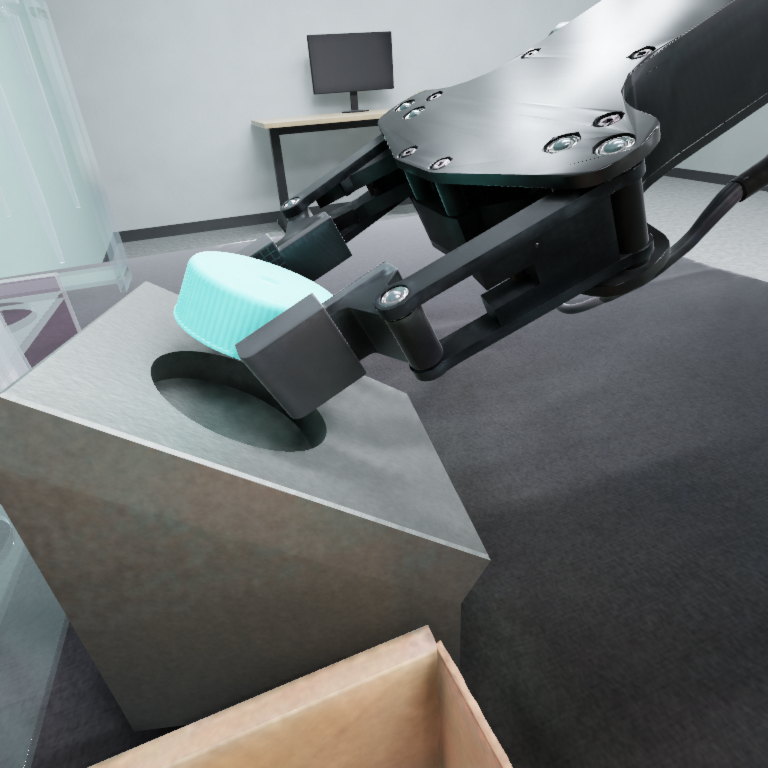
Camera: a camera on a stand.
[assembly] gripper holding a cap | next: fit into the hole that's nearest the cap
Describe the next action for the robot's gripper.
Swing the cap's back end 6° right and 4° away from the camera, pivoting on its leading end. Shift the cap 4.0 mm right and 8.1 mm towards the camera. Then push it straight in.
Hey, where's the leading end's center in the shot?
[254, 332]
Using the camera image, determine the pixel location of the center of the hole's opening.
[244, 397]
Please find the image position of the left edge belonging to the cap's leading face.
[176, 306]
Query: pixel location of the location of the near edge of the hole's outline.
[228, 438]
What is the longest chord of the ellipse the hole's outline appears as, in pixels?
188 px
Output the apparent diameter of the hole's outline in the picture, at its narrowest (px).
76 px
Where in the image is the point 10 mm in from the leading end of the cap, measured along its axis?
[266, 291]
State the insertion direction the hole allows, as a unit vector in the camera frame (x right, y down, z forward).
[-0.46, 0.84, 0.27]
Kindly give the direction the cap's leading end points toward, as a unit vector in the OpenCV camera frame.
[-0.37, 0.86, 0.36]
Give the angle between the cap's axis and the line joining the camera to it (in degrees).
69°
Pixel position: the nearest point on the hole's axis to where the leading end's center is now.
[266, 350]
